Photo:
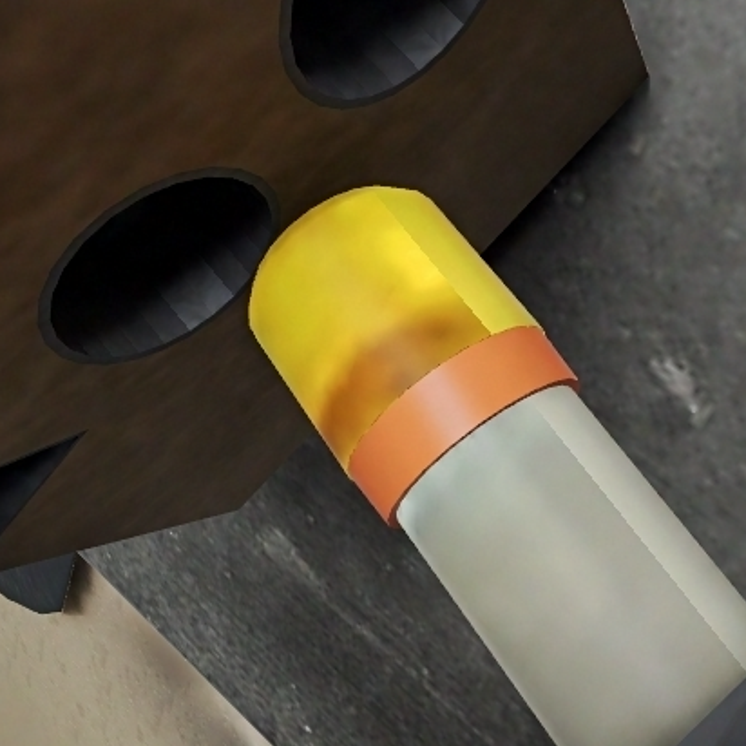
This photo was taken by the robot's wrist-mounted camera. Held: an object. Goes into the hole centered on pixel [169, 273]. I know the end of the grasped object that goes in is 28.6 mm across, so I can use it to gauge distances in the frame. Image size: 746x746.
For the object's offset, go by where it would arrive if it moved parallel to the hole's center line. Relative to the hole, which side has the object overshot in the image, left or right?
Right
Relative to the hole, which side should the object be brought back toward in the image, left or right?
Left
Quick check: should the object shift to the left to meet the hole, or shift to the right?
It should shift to the left.
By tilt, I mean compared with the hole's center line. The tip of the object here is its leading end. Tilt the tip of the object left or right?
Left
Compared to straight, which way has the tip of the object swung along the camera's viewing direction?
Away from the camera
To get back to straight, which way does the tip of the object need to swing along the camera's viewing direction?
Toward the camera
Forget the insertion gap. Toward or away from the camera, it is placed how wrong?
Too far away from the camera
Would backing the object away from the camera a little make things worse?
Yes
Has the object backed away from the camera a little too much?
Yes
